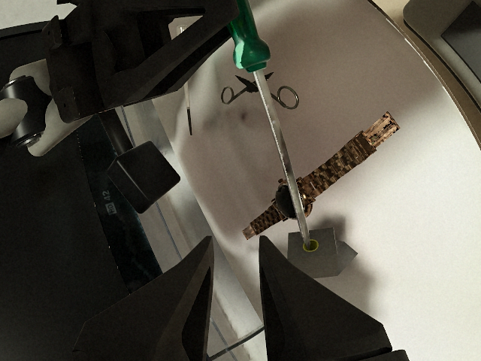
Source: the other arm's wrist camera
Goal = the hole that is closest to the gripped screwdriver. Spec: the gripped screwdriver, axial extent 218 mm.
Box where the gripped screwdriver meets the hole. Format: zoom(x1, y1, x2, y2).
zoom(250, 210, 350, 310)
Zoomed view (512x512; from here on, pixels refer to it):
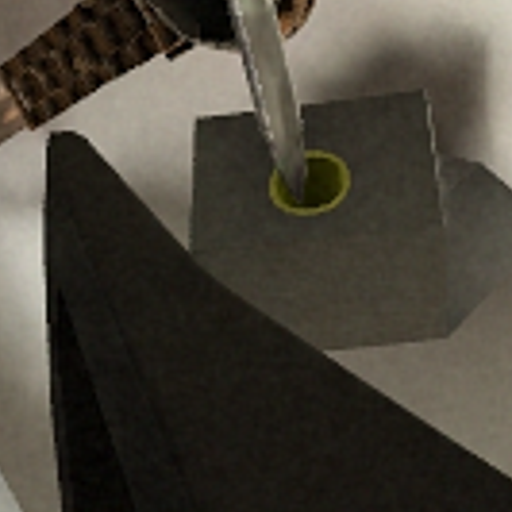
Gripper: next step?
Tilt the gripped screwdriver's rear end 3° right and 10° to the near side, pivoting on its leading end. Move the gripped screwdriver 2 mm right and 4 mm to the far side. Then slide it straight in.
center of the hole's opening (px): [309, 182]
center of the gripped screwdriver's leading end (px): [299, 202]
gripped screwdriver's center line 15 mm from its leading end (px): [279, 117]
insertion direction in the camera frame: [0.29, 0.81, 0.51]
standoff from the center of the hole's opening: 1 mm
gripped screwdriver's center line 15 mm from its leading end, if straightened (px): [286, 129]
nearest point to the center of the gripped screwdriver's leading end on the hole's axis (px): [308, 179]
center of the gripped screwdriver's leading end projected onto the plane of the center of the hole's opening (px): [300, 205]
